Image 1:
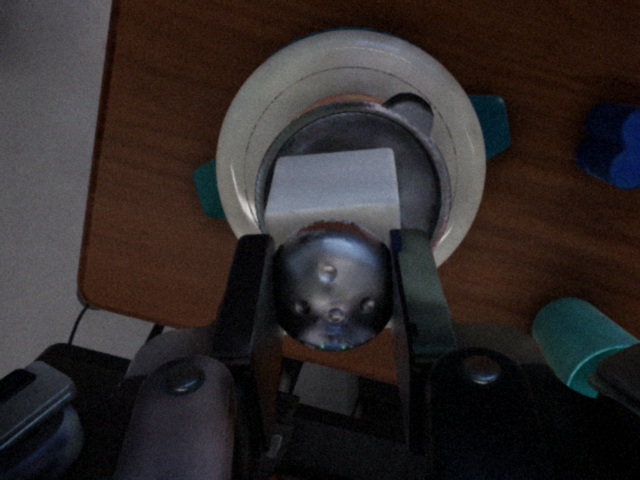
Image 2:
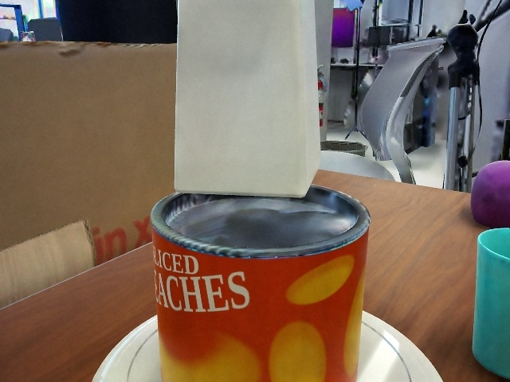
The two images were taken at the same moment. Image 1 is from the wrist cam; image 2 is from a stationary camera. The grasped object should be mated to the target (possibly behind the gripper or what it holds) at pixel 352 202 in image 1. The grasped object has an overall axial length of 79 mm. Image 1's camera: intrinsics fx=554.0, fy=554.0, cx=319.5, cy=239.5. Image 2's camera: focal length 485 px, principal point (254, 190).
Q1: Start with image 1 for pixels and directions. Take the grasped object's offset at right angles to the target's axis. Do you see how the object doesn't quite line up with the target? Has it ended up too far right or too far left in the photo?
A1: It's ended up too far left.

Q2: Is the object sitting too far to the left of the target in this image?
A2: Yes

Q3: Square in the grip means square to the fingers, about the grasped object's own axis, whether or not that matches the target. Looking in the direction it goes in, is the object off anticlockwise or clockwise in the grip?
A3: anticlockwise

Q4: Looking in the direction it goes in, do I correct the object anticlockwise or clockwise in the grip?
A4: clockwise

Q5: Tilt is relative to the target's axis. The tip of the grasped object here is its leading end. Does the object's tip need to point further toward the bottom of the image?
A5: No

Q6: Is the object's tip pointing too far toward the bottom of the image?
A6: Yes
